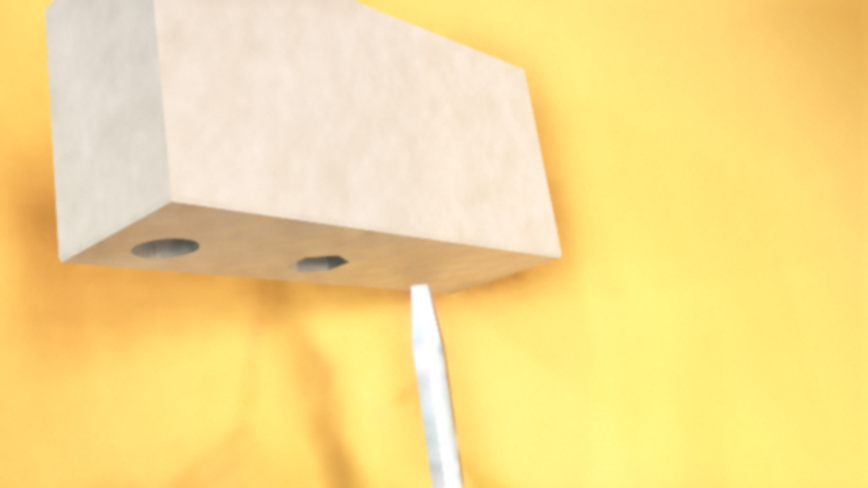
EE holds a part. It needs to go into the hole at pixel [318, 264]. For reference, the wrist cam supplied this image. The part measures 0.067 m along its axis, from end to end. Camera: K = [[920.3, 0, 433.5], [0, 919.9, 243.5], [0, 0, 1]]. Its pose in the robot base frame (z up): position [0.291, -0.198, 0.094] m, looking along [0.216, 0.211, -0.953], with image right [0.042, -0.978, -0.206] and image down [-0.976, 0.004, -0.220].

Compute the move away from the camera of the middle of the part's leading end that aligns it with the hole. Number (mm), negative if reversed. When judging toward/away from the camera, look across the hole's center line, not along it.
4.2

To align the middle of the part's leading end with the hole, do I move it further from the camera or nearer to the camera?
further
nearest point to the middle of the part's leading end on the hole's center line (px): [323, 306]
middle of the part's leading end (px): [419, 284]

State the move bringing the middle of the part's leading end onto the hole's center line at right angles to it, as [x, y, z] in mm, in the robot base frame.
[-2.8, 13.2, -1.0]

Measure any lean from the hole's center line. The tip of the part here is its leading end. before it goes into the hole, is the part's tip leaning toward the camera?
yes

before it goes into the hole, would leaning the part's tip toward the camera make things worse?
yes

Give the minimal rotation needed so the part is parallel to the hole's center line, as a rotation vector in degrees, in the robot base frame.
[-2, 11, 3]
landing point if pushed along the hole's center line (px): [413, 242]
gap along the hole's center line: 5.8 mm

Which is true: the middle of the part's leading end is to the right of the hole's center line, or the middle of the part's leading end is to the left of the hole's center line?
right

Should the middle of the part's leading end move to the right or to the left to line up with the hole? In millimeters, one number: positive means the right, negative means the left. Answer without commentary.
-12.8
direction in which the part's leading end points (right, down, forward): [-0.14, -0.99, 0.05]

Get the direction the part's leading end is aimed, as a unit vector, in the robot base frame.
[0.97, 0.15, 0.20]
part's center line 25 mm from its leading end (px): [447, 478]
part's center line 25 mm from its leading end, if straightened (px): [451, 482]
